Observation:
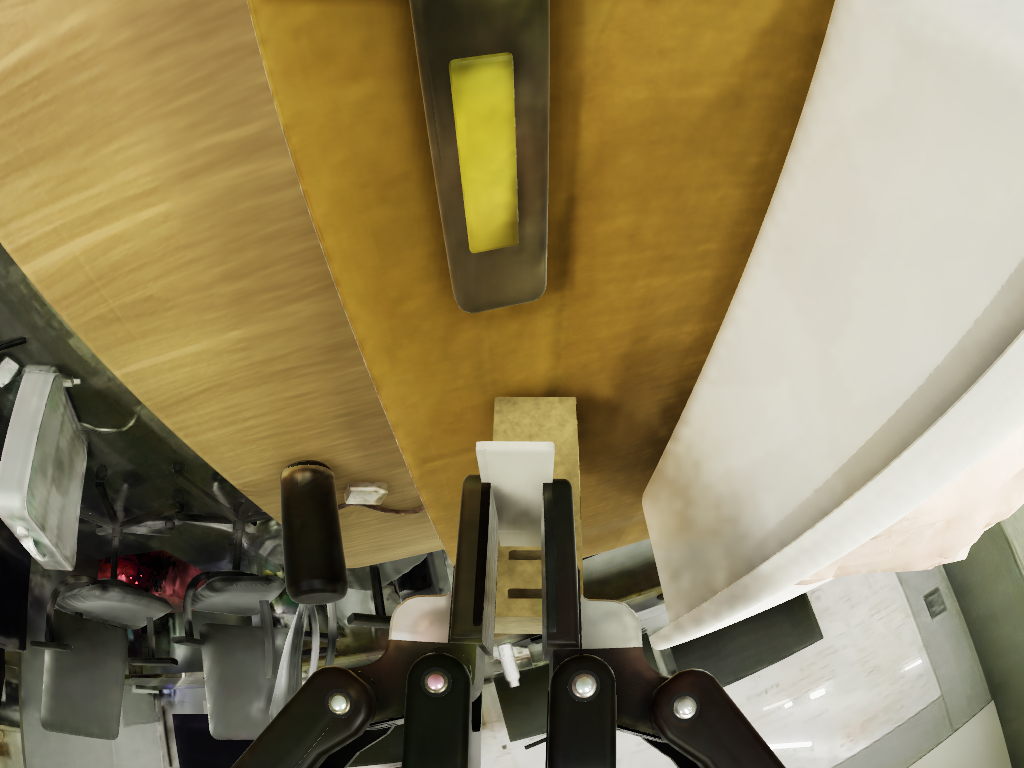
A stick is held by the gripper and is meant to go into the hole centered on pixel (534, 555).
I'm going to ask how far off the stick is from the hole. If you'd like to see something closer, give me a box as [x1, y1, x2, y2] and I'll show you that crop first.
[420, 420, 590, 590]
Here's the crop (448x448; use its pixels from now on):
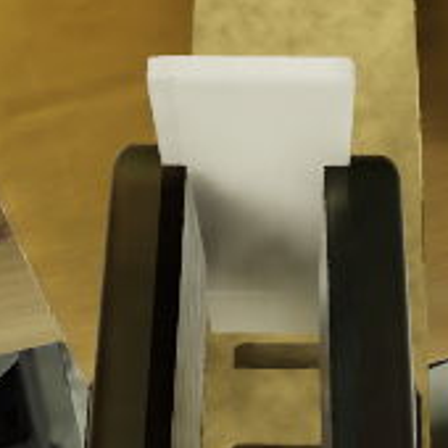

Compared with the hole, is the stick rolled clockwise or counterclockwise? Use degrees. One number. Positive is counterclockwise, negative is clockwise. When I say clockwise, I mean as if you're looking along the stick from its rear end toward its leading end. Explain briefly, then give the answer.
Across its leading end, its midline runs from [211, 327] to [323, 328]
Matched to the hole, that would run from [211, 327] to [323, 328]
So it's rolled about 0°
Answer: 0

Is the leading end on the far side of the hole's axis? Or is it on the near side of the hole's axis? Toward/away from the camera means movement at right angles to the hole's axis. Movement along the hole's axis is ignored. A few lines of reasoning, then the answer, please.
Leading end at [267, 328], hole at [300, 356]
Gap along the axis ≈ 21.7 mm
Pushed straight in, it lands at [269, 378]
Its miss has a component of 22.6 px to the near side
Scale that way ≈ 7.76 px/mm
Offset = 22.6 / 7.76 = 2.9 mm
Answer: near side

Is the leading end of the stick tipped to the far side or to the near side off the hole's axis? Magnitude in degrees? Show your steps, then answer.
If it were straight, the stick would be seen about 17° from end-on
It's seen about 20° from end-on
Its rear end leans 20 - 17 = 3° to the far side, so its leading end points to the near side
Answer: 3° to the near side

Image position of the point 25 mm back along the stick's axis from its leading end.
[262, 235]

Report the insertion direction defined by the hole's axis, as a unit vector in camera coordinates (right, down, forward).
[0.03, 0.56, 0.83]

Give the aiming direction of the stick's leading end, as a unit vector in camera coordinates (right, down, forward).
[0.03, 0.61, 0.80]

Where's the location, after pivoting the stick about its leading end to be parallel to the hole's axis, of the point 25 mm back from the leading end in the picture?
[264, 249]
